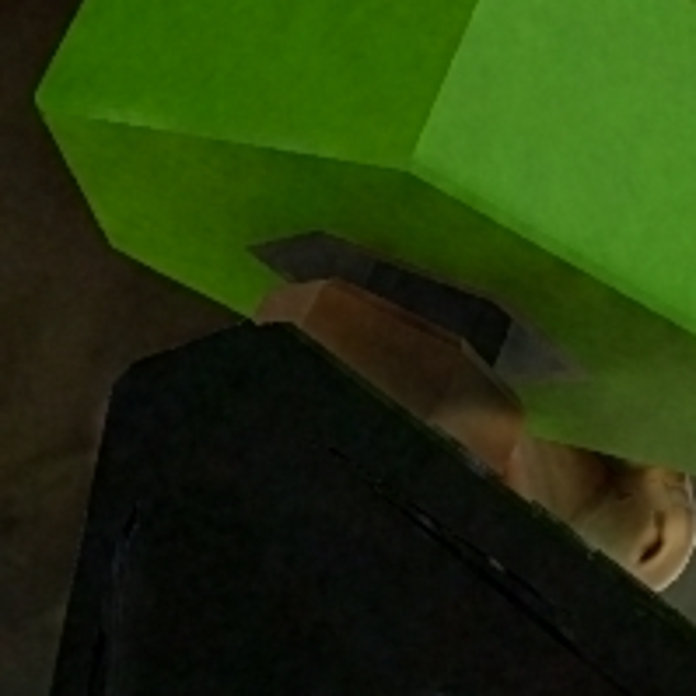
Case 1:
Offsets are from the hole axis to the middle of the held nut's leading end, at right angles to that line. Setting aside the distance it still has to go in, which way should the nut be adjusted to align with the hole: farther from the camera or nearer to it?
Farther

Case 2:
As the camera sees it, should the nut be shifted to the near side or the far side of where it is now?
the far side

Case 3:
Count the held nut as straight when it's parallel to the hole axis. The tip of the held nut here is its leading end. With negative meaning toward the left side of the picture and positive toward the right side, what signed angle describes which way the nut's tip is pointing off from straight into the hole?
+5°
